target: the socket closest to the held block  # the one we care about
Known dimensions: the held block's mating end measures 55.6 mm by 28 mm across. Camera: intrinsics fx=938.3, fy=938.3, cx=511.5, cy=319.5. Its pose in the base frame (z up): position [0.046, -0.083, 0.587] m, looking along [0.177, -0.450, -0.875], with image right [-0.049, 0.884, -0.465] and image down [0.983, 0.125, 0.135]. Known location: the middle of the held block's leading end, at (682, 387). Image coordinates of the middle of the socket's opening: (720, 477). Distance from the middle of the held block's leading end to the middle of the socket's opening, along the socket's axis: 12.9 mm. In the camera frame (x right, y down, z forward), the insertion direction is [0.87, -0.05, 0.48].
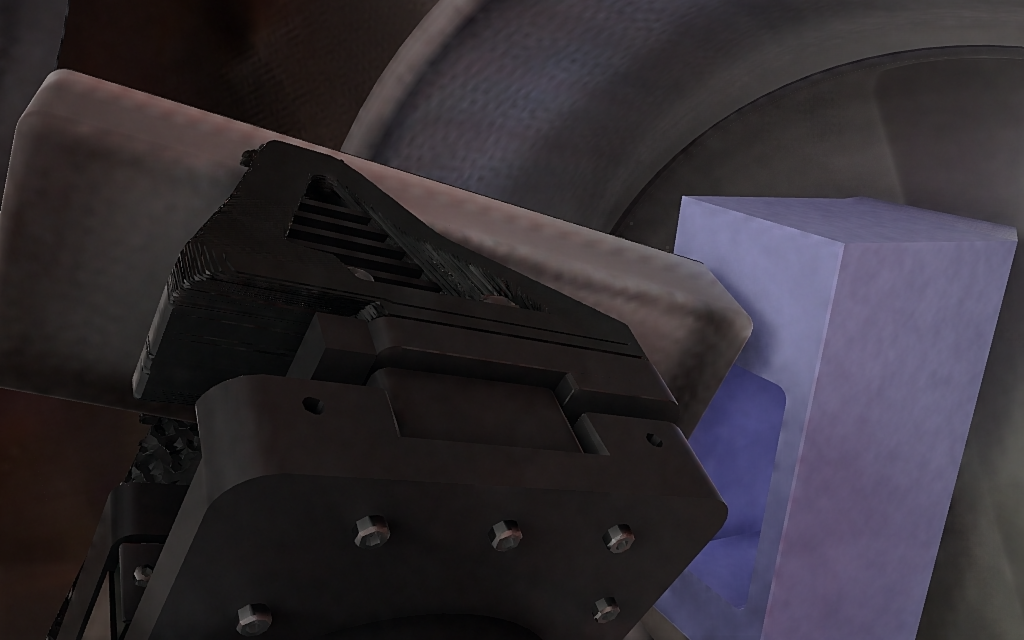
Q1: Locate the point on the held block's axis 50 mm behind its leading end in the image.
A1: (498, 343)

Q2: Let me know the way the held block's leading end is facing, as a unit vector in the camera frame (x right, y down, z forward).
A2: [0.90, 0.23, 0.38]

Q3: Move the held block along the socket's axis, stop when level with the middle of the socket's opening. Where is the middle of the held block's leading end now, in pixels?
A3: (722, 383)

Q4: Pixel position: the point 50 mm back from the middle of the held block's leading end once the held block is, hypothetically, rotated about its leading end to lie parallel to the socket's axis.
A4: (503, 406)

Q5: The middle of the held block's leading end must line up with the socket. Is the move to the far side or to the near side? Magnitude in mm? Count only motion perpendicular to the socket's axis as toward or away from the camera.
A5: far side, 6.7 mm

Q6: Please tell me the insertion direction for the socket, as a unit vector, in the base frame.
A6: [-0.01, 0.55, -0.84]

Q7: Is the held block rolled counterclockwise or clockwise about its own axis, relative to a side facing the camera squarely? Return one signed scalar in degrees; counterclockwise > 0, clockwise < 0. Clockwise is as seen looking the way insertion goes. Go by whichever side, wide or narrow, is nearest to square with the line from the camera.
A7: -27.8

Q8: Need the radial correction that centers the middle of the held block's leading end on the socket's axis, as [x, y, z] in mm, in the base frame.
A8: [24.2, 2.0, 1.2]

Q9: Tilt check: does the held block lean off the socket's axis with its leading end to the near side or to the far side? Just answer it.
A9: near side

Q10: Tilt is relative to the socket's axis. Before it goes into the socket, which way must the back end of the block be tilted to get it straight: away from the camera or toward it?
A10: The back end must be tilted 2.9° toward the camera.

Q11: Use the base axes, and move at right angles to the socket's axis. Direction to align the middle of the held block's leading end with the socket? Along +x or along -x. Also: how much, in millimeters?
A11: +x, 24.2 mm

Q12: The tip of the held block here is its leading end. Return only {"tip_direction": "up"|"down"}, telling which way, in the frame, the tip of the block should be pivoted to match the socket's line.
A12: {"tip_direction": "up"}

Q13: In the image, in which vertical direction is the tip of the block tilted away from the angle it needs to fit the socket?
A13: Down

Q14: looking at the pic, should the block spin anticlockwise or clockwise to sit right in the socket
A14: anticlockwise
